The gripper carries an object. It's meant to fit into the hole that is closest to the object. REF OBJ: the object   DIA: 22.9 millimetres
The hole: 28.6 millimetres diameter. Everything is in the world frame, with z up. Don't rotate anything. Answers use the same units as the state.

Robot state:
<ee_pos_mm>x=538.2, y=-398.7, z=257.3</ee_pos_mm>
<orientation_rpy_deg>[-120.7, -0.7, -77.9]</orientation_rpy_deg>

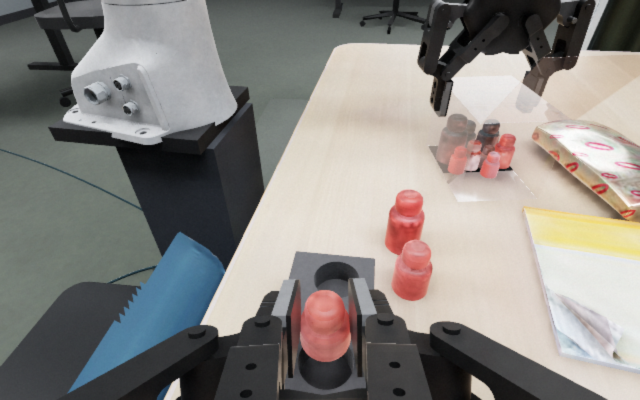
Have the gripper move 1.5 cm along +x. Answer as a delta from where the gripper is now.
x=15.0, y=0.0, z=0.0
